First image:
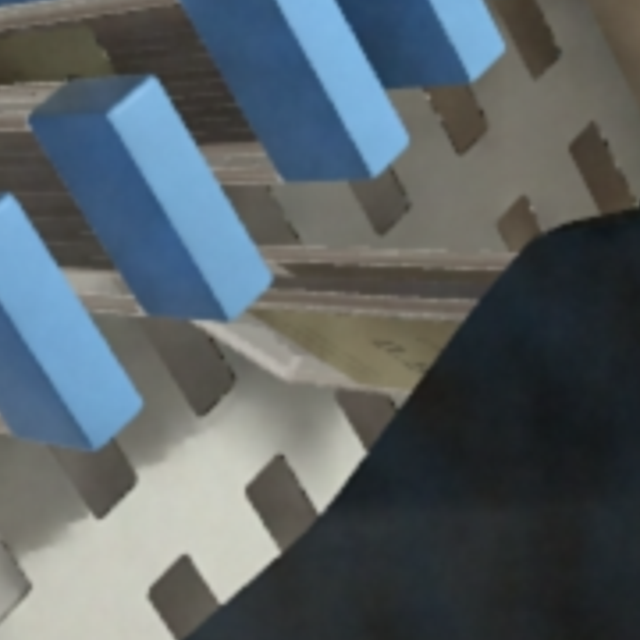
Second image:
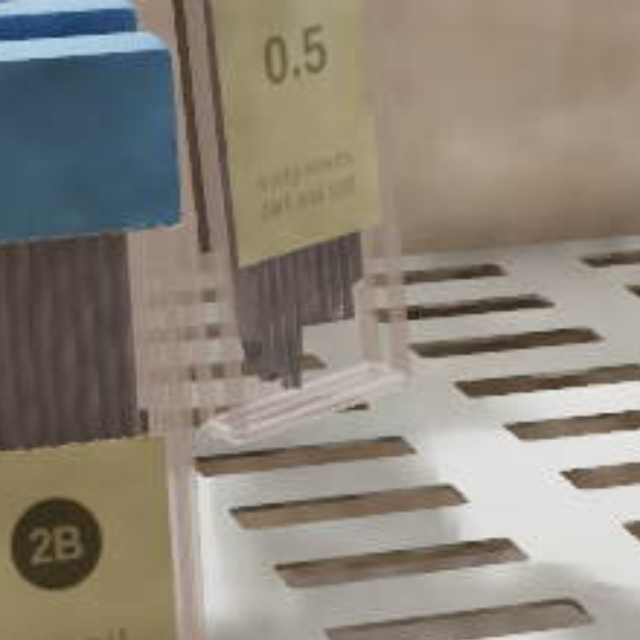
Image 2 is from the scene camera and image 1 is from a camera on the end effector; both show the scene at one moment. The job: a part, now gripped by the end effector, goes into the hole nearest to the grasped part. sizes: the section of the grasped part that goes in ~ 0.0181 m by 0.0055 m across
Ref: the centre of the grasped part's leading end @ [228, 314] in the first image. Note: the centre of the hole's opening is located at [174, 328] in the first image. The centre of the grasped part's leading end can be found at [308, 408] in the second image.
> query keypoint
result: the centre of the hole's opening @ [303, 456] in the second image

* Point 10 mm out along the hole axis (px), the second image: [298, 333]
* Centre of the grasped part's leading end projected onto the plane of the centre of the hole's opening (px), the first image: [211, 313]
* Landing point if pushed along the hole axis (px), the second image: [309, 440]

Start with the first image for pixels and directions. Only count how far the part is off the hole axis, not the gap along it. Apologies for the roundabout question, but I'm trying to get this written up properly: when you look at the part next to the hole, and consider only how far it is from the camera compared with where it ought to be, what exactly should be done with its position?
Move it closer to the camera
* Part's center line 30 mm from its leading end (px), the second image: [273, 42]
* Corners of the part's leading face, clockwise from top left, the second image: [197, 433], [373, 370], [415, 385], [238, 450]

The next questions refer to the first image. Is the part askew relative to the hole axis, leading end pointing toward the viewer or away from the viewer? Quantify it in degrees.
Away, 6.3°

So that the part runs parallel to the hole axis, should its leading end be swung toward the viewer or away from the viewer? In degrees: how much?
Toward, 6.3°

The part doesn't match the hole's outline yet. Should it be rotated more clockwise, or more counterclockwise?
It should be rotated more clockwise.

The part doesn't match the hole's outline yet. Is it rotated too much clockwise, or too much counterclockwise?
It's rotated too much counterclockwise.
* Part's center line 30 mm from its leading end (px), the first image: [420, 328]
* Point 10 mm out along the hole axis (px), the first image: [240, 333]

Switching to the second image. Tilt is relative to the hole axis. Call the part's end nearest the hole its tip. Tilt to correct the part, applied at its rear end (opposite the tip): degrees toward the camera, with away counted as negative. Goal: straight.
-5.6°

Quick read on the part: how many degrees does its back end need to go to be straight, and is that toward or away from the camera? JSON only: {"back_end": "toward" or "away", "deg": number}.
{"back_end": "away", "deg": 5.6}

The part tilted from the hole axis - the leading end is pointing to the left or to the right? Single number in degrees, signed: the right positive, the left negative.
+2.8

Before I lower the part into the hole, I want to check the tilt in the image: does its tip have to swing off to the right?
No
